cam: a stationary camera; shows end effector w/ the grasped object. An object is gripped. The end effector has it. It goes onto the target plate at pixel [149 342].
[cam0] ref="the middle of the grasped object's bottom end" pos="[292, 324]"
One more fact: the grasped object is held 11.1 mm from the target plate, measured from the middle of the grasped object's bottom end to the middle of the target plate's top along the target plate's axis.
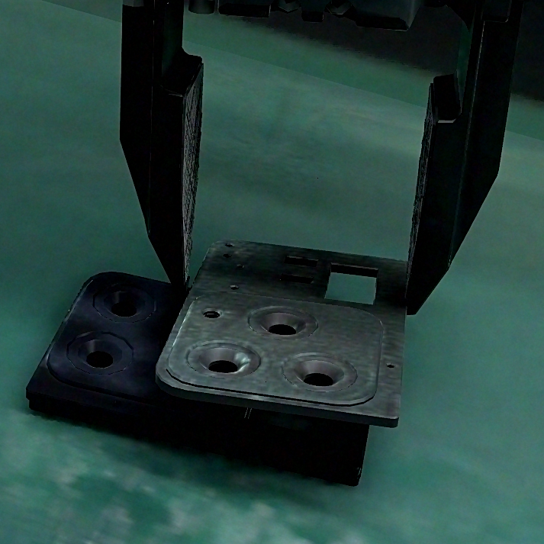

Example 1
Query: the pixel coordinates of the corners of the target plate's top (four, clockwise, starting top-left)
[91, 265], [261, 303], [217, 433], [23, 386]

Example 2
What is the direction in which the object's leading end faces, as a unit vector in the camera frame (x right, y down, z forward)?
[-0.05, 0.89, 0.45]

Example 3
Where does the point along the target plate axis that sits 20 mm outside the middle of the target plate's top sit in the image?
[156, 273]

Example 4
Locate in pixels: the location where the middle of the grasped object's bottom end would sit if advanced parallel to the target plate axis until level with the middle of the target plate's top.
[285, 361]

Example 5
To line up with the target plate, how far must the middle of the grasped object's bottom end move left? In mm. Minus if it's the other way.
32

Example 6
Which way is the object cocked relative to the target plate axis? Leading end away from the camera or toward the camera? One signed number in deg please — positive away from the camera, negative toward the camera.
-9

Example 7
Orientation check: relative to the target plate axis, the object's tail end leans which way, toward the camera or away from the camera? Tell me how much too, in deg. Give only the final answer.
Away, 9°

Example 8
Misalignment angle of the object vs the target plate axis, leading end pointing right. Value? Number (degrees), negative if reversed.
4

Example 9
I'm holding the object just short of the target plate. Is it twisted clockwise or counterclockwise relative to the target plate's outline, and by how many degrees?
Counterclockwise, 2 degrees.

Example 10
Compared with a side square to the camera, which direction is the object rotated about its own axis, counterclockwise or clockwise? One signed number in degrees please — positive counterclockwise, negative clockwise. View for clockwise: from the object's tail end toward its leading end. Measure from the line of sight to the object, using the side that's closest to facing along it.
-4
